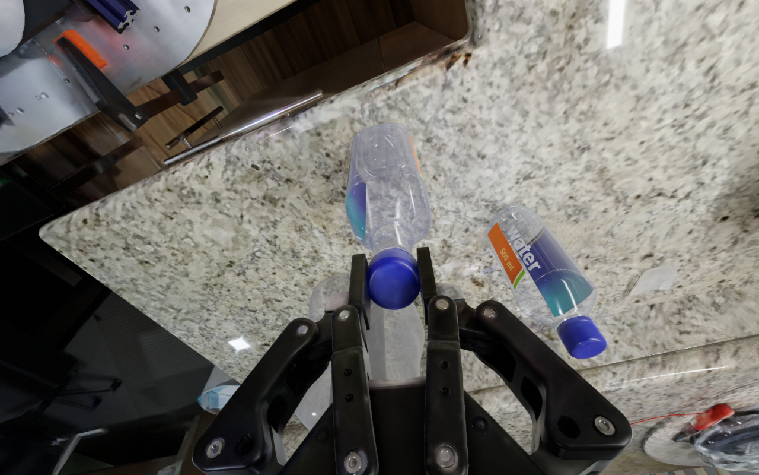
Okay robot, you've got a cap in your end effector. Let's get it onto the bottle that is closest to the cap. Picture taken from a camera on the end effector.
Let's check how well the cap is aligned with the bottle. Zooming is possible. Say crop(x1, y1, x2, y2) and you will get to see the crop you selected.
crop(340, 220, 440, 320)
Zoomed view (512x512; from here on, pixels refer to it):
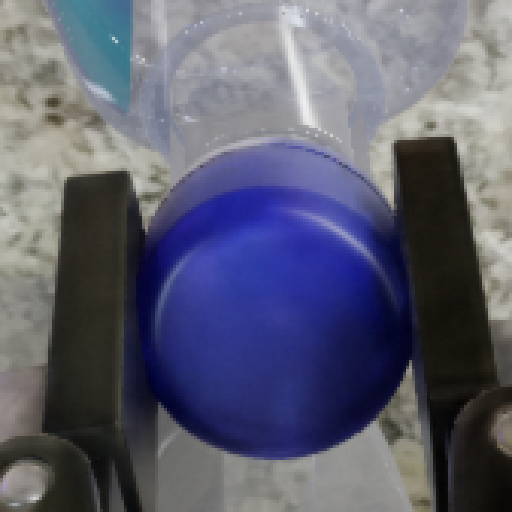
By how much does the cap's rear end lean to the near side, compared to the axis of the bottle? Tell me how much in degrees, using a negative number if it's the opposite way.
+27
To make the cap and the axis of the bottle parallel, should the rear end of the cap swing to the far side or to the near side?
far side
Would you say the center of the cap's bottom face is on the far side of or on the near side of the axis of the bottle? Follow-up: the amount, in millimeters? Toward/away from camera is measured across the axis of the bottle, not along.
near side, 0.5 mm
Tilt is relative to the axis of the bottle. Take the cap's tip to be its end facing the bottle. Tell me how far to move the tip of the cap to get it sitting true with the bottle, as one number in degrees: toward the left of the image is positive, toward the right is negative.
2°
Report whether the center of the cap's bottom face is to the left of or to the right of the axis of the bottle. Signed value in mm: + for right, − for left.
-0.5
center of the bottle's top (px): (272, 201)
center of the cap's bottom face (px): (274, 264)
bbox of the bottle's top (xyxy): [170, 121, 373, 275]
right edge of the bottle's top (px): (375, 192)
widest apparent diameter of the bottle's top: 204 px
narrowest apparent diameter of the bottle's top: 152 px
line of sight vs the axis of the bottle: 42°
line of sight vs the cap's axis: 18°
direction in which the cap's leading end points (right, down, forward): [0.05, -0.20, 0.98]
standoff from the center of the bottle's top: 11.4 mm
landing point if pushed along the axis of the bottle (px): (268, 198)
